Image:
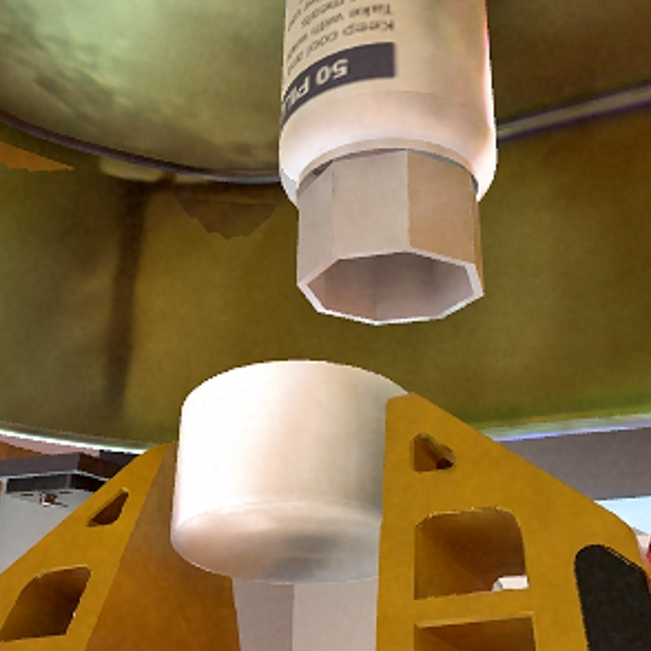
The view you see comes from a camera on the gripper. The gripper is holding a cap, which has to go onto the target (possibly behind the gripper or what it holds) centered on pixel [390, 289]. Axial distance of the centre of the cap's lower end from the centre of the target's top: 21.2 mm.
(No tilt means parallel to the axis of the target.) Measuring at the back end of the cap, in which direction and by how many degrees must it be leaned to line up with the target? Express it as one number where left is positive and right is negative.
+2°

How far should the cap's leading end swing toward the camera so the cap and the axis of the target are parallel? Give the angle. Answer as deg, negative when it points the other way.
10

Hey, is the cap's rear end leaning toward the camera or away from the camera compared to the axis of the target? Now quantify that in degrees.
10 deg toward

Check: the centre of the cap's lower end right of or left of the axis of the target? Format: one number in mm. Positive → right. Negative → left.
-13.6

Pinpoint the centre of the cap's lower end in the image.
(299,417)

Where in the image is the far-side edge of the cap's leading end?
(305,464)

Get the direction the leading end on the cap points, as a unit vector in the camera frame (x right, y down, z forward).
[0.02, -0.83, 0.55]

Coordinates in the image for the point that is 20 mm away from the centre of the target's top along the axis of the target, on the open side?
(392,413)

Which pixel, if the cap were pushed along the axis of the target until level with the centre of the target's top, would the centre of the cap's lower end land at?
(303,286)

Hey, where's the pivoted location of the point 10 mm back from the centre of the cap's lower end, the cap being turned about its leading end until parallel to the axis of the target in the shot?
(297,486)
